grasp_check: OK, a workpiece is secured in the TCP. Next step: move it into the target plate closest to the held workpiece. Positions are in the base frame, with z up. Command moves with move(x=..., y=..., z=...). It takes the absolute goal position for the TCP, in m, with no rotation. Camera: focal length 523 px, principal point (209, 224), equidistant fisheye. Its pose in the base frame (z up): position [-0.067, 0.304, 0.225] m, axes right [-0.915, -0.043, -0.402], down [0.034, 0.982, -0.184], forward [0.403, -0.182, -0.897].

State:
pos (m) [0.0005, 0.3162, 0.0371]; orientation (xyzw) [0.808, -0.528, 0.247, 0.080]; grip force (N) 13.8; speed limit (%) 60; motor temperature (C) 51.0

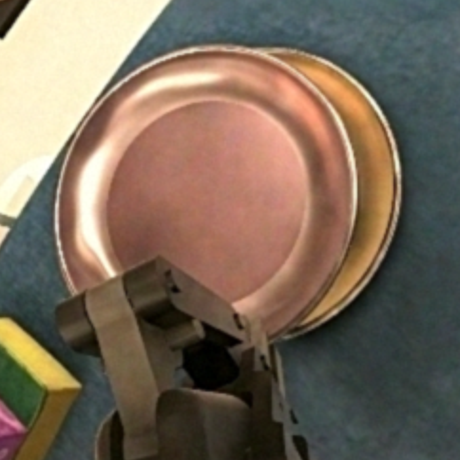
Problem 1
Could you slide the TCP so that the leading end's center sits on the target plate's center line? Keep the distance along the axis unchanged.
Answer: move(x=-0.0155, y=0.3080, z=0.0371)
